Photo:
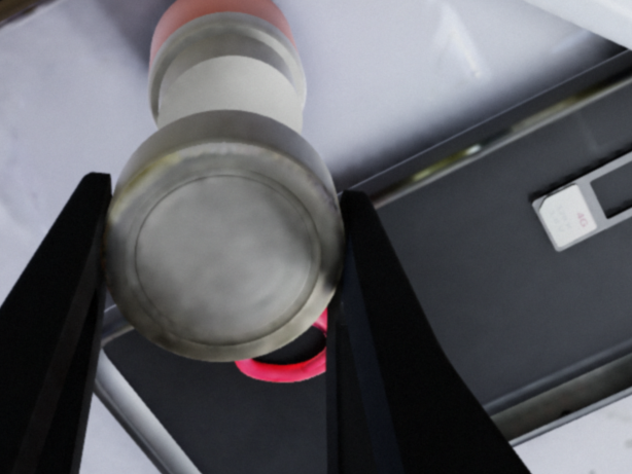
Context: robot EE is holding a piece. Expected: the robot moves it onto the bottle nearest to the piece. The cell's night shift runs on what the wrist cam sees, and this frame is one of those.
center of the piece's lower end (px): (225, 217)
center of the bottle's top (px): (231, 124)
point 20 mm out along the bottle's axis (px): (236, 185)
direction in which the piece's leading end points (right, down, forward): [-0.04, -0.35, 0.94]
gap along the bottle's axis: 0.029 m
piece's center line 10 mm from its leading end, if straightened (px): (227, 258)
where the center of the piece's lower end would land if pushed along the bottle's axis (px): (219, 123)
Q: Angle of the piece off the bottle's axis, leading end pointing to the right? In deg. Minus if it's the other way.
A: +2.9
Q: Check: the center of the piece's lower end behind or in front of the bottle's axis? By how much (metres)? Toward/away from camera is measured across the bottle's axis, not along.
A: 0.000 m
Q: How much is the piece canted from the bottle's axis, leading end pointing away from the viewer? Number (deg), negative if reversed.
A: +5.8
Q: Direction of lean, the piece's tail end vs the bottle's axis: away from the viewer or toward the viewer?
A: toward
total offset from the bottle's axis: 0.002 m
